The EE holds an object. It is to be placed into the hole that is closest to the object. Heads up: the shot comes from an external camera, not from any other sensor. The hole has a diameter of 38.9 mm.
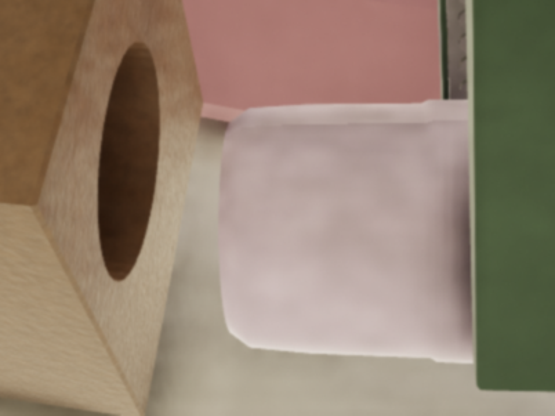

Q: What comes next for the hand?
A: Swing the object's rear end 5 deg toward the bottom of the picture, pivoting on its leading end. Shift the object 8.7 mm toward the top of the picture and 3.0 mm to the far side. Then slide it straight in.
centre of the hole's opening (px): (132, 159)
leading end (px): (232, 224)
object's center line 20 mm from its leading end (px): (363, 226)
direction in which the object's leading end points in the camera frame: [-0.98, 0.03, 0.20]
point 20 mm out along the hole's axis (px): (253, 170)
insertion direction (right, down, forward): [-0.97, -0.05, 0.23]
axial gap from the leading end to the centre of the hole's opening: 17.8 mm
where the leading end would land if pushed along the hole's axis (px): (122, 213)
